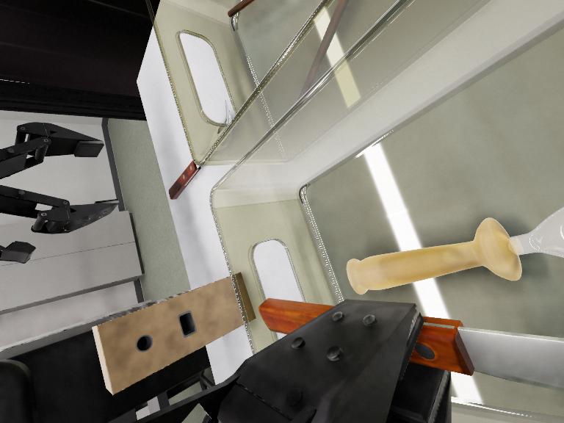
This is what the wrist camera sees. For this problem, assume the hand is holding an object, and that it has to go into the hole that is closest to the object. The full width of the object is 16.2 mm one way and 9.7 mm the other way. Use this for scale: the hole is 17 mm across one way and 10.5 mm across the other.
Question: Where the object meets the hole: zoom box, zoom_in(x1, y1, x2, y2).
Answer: zoom_in(150, 213, 360, 423)
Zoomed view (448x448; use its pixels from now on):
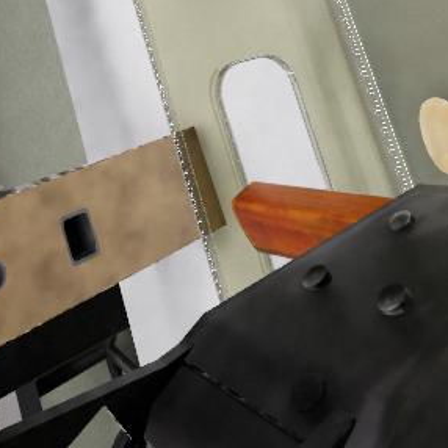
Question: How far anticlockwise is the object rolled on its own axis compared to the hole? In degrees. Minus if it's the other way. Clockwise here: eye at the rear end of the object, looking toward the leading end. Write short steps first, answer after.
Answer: Across its leading end, its midline runs from [240, 228] to [266, 203]
Matched to the hole, that would run from [238, 223] to [268, 207]
So it's rolled about 16° anticlockwise
Answer: 16
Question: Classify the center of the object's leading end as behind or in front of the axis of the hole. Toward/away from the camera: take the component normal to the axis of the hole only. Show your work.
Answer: Leading end at [253, 215], hole at [80, 236]
Gap along the axis ≈ 124.7 mm
Pushed straight in, it lands at [85, 236]
Its miss has a component of 5.1 px away from the viewer
Scale that way ≈ 2.42 px/mm
Offset = 5.1 / 2.42 = 2.1 mm
Answer: Behind
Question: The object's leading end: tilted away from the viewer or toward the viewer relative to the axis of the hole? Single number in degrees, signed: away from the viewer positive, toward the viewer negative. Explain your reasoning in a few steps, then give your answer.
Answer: Leading end at [253, 215]
20 mm back along its center line: [300, 223]
If it were straight, that would be at [301, 209]
The difference has a component of 1.9 px toward the viewer
At about 3.34 px/mm, that's 1.9 / 3.34 = 0.6 mm
Its rear end leans asin(0.6 / 20) = 2° that way, so its leading end points away from the viewer
Answer: 2
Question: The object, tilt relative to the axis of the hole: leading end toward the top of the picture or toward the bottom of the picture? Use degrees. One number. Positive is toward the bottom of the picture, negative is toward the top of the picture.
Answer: -9
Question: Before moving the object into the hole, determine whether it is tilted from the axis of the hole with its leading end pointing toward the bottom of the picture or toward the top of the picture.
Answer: Up
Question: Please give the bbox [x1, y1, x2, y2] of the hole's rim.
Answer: [62, 210, 98, 262]
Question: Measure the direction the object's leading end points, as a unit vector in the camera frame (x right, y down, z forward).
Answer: [-0.59, 0.21, 0.78]
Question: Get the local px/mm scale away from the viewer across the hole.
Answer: 2.4
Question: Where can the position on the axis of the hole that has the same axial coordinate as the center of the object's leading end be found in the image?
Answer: [246, 215]
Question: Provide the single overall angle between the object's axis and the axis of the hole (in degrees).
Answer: 9
